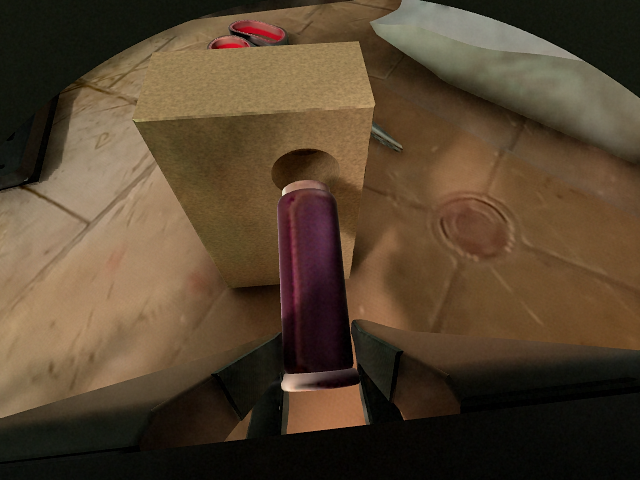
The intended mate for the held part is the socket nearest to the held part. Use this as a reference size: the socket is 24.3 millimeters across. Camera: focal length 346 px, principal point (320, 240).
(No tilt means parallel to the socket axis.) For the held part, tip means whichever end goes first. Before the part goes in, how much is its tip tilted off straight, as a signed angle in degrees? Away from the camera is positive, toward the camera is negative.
-13.9°
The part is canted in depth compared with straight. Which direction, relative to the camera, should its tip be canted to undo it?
Away from the camera
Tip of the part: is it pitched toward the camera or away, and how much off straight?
Toward, 13.9°
